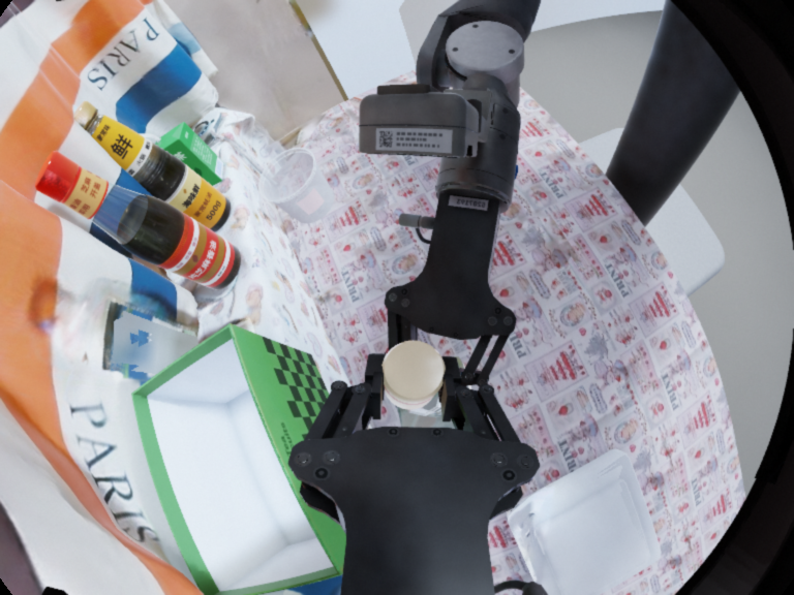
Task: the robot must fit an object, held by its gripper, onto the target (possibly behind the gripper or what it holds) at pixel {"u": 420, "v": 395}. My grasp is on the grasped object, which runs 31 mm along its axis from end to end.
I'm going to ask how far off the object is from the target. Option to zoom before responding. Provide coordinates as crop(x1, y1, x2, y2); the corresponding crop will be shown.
crop(360, 350, 470, 460)
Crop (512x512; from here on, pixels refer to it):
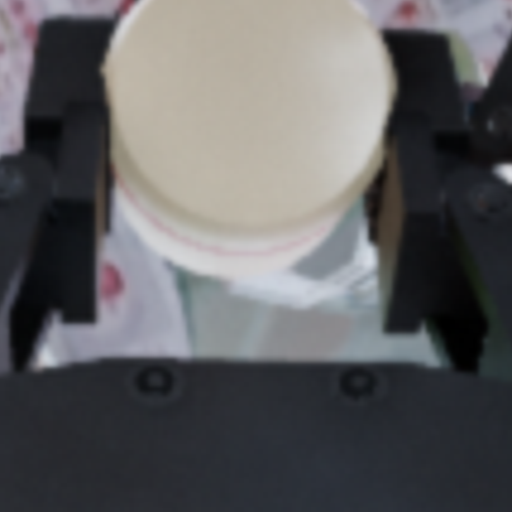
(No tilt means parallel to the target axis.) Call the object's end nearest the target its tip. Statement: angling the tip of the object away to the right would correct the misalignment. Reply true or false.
true
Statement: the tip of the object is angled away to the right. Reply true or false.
false
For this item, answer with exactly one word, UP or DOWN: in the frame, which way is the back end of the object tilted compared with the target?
UP
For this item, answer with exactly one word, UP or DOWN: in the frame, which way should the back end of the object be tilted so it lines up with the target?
DOWN
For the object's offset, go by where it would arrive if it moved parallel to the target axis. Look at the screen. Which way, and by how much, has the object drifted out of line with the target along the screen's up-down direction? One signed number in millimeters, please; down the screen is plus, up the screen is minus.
-7 mm
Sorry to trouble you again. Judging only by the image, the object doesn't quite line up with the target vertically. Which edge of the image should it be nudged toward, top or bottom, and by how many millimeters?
Bottom, 7 mm
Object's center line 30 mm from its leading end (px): (250, 91)
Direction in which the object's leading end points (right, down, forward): [-0.02, 0.45, 0.89]
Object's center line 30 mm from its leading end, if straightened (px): (170, 147)
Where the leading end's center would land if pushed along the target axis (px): (243, 156)
